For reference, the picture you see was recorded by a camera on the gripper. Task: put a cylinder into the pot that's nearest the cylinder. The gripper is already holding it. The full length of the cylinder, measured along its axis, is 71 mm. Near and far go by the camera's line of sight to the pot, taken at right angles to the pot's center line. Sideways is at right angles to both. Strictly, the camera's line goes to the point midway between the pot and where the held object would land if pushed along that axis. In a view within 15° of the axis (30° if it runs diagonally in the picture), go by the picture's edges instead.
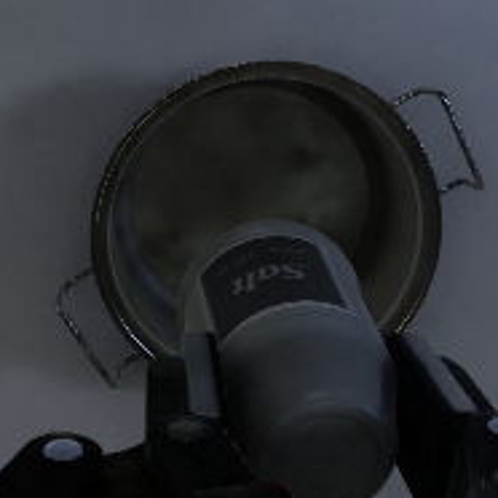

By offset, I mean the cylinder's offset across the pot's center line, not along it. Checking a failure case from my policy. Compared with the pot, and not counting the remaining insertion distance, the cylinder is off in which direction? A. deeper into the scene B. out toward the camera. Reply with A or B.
A
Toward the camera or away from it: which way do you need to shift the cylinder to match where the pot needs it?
Toward
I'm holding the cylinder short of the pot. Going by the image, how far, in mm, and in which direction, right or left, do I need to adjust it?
7.6 mm, right
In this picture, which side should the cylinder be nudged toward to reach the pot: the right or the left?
It should be nudged toward the right.
